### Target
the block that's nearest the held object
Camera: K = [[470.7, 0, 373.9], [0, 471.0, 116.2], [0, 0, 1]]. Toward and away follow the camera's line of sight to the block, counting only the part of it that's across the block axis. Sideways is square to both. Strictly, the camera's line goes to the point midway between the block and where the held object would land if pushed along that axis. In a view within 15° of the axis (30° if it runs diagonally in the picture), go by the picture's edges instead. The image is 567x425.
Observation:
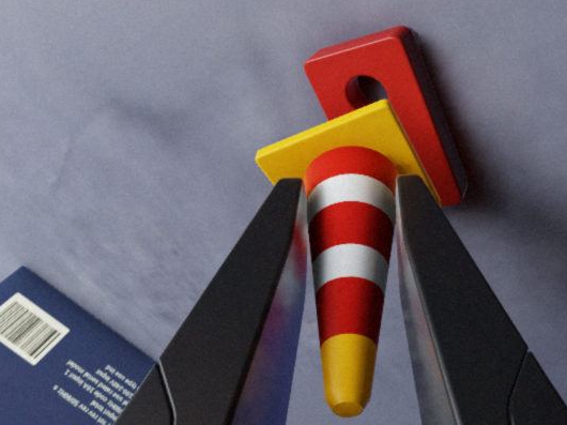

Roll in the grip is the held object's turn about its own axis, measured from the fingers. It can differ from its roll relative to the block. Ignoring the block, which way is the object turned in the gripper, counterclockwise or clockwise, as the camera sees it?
It's turned counterclockwise in the gripper.

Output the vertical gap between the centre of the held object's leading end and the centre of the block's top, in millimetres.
16 mm

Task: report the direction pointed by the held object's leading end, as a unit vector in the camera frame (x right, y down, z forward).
[-0.03, -0.54, 0.84]

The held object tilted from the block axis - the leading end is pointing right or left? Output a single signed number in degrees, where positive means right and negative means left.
-20

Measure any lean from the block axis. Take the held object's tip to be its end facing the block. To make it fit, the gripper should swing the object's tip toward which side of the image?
Right

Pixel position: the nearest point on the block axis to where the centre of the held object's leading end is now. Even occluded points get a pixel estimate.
(355, 176)

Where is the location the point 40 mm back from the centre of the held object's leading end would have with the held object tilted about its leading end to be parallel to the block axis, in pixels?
(234, 353)

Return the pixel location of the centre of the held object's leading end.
(352, 176)

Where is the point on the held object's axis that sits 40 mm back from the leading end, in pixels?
(348, 375)

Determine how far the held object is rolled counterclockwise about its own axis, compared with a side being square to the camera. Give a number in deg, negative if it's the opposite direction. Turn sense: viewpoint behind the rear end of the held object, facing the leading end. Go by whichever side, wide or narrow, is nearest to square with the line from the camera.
27

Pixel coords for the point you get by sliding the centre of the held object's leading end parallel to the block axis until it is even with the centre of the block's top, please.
(380, 134)

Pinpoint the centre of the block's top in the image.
(382, 134)
